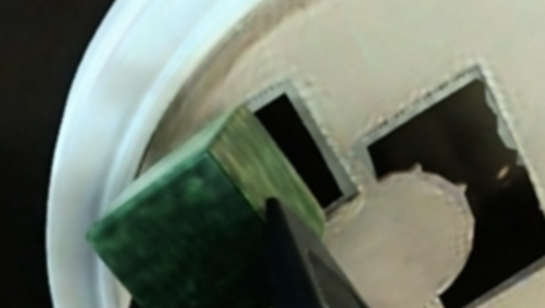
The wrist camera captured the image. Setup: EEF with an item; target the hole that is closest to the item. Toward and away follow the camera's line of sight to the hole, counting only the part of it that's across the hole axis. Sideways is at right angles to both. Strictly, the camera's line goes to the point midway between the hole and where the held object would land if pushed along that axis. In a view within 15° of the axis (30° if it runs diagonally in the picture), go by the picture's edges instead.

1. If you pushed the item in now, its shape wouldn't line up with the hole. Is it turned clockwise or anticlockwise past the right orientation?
It's turned anticlockwise past it.
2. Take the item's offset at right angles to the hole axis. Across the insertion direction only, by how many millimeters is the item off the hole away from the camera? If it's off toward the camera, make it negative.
-7 mm
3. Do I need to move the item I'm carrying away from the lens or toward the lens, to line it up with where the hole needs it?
I need to move it away from the lens.
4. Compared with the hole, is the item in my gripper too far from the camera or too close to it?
It's too close to the camera.
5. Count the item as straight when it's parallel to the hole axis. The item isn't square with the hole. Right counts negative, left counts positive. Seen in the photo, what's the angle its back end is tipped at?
20°
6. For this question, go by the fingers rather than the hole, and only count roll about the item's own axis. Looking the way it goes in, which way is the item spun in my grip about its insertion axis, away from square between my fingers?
Clockwise
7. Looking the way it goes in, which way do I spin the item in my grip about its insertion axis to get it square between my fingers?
Counterclockwise
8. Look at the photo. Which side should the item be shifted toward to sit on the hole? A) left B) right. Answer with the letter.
B
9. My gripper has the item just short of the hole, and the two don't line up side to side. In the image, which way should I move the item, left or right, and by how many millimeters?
Right, 7 mm
